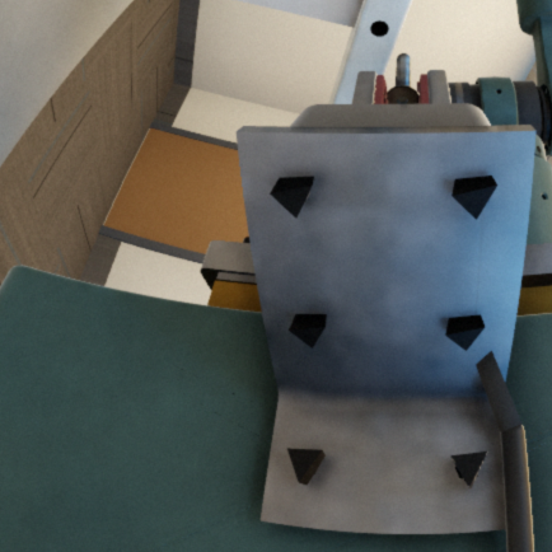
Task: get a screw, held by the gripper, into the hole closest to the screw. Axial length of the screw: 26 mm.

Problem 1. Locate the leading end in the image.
(403, 58)
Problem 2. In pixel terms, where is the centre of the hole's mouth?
(379, 28)
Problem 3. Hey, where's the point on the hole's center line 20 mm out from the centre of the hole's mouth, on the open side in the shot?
(379, 61)
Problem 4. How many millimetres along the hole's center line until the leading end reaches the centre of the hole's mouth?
7 mm
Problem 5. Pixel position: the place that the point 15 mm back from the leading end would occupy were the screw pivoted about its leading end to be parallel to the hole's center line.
(405, 85)
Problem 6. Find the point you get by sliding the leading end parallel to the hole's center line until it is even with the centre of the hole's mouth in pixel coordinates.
(402, 47)
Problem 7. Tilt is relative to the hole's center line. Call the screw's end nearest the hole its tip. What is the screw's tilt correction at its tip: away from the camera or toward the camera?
The tip needs 5° toward the camera.
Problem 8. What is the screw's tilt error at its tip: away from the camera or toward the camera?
The tip is off by 5° away from the camera.
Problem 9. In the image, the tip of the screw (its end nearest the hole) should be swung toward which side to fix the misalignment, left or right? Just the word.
left
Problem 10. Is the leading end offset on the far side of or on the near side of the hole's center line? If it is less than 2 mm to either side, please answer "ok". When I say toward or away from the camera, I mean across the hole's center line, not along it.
far side
